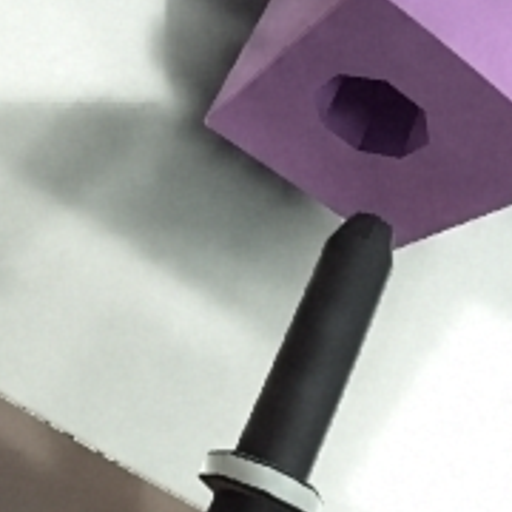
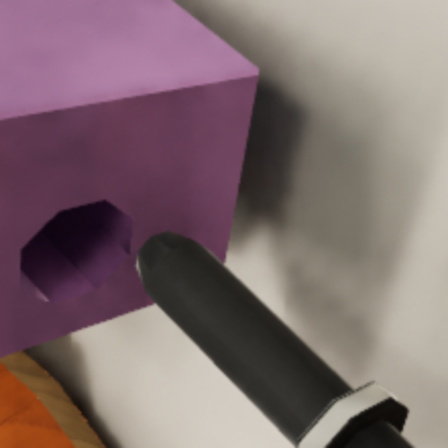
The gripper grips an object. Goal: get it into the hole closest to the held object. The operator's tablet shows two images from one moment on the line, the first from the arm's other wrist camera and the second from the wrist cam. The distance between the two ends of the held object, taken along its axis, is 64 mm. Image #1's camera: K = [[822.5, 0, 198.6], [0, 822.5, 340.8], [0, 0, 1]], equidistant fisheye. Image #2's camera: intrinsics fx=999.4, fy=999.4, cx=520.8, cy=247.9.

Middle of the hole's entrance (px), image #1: [371, 117]
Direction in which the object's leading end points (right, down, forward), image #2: [-0.72, -0.56, 0.41]
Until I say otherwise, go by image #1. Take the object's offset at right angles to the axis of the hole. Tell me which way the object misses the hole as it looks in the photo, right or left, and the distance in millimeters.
Right, 4.3 millimeters
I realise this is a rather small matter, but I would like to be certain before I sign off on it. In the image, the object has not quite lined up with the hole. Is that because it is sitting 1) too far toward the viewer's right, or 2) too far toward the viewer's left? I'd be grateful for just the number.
1
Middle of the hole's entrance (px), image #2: [78, 252]
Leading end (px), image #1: [372, 224]
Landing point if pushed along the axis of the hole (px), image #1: [398, 157]
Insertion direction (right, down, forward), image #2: [-0.72, -0.56, 0.41]
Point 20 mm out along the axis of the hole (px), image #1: [304, 273]
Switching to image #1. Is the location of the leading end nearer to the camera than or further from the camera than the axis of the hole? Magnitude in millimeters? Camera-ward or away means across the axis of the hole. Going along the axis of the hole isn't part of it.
Further, 5.0 mm
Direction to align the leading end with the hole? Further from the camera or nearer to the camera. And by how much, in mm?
Nearer, 5.0 mm
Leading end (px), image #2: [156, 250]
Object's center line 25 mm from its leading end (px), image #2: [311, 403]
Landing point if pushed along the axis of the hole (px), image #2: [106, 201]
